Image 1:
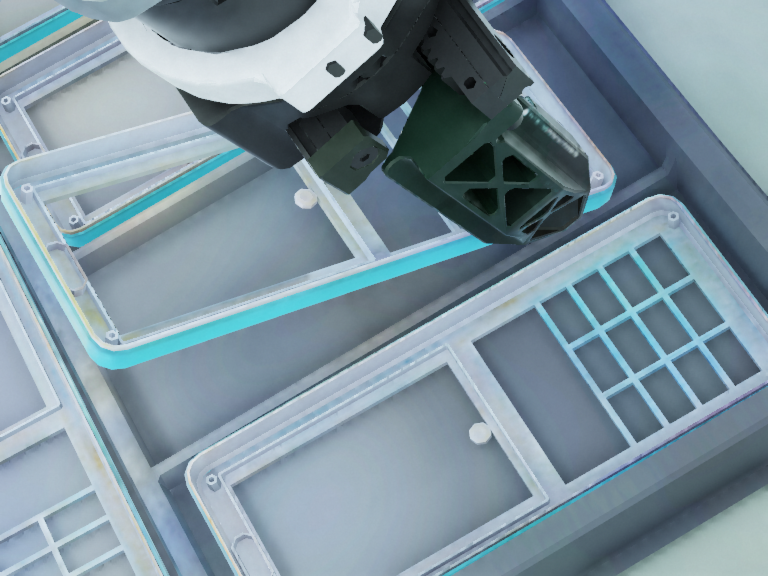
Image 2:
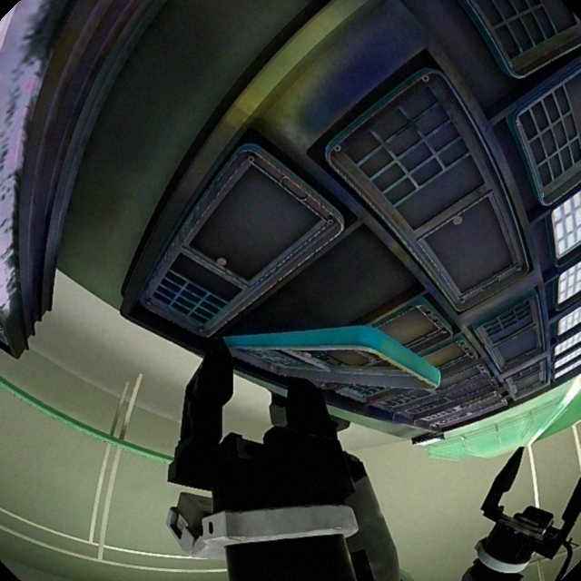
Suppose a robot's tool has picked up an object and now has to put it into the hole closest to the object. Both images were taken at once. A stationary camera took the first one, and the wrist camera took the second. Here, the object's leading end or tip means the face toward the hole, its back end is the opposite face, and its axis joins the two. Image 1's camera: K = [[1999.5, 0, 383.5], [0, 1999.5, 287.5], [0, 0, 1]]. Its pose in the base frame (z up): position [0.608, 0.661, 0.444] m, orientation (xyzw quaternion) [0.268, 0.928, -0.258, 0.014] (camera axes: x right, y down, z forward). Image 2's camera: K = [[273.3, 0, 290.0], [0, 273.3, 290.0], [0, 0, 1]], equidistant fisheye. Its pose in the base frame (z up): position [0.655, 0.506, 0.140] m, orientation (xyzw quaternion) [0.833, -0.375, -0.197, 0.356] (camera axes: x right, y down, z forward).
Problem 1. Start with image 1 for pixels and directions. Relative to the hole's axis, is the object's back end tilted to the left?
no

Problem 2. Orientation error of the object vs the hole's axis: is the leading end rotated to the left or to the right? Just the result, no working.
left

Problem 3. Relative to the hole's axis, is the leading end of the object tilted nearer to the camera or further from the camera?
nearer

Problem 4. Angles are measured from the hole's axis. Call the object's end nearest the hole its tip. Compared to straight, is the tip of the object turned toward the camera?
Yes

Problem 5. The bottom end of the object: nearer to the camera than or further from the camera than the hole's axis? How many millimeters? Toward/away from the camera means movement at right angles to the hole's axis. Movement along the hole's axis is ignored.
nearer, 8.8 mm

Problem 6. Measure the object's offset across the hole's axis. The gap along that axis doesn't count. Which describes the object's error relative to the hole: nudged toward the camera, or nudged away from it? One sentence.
It's nudged toward the camera.
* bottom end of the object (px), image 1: x=314, y=197
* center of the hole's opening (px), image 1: x=351, y=219
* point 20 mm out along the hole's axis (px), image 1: x=335, y=174
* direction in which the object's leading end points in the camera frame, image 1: [-0.17, 0.63, 0.76]
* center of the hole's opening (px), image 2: x=305, y=322
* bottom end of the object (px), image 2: x=303, y=353
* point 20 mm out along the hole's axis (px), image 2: x=304, y=350
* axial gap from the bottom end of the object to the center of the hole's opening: 27.5 mm
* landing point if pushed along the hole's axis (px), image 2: x=305, y=311
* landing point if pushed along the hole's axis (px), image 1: x=337, y=258
